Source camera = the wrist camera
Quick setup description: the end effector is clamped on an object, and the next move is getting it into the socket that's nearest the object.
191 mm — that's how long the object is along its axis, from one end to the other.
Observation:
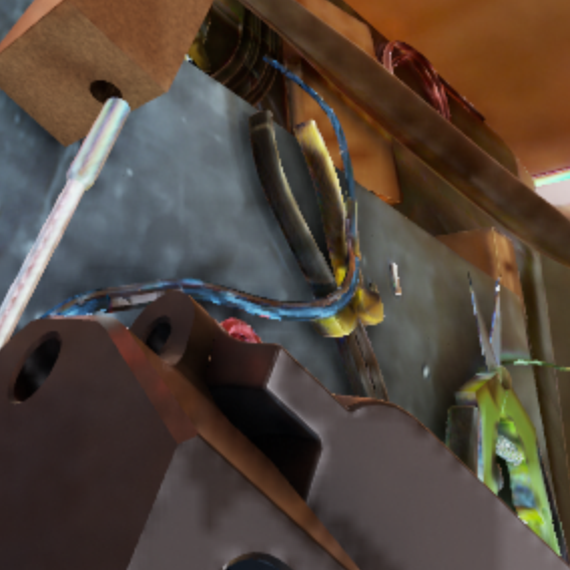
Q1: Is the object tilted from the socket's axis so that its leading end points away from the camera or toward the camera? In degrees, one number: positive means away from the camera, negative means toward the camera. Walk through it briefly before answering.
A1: Leading end at (118, 105)
50 mm back along its center line: (50, 227)
If it were straight, that would be at (51, 226)
The difference has a component of 0.5 px away from the camera
At about 1.65 px/mm, that's 0.5 / 1.65 = 0.3 mm
Its tail end leans asin(0.3 / 50) = 0° that way
Answer: 0

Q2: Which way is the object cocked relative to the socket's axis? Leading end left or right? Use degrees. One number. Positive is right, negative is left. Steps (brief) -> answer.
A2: Leading end at (118, 105)
50 mm back along its center line: (50, 227)
If it were straight, that would be at (51, 226)
The difference has a component of 0.0 px left
At about 3.53 px/mm, that's 0.0 / 3.53 = 0.0 mm
Its tail end leans asin(0.0 / 50) = 0° that way
Answer: 0

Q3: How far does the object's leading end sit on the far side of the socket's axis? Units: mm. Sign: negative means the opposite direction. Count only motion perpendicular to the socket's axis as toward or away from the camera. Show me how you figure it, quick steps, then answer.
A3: Leading end at (118, 105), socket at (105, 92)
Gap along the axis ≈ 7.1 mm
Pushed straight in, it lands at (126, 91)
Its miss has a component of 11.9 px toward the camera
Scale that way ≈ 1.81 px/mm
Offset = 11.9 / 1.81 = 6.6 mm
Answer: -6.6

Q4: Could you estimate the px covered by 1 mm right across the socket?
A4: 2.9

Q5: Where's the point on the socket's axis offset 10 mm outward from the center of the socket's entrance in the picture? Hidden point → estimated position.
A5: (93, 112)
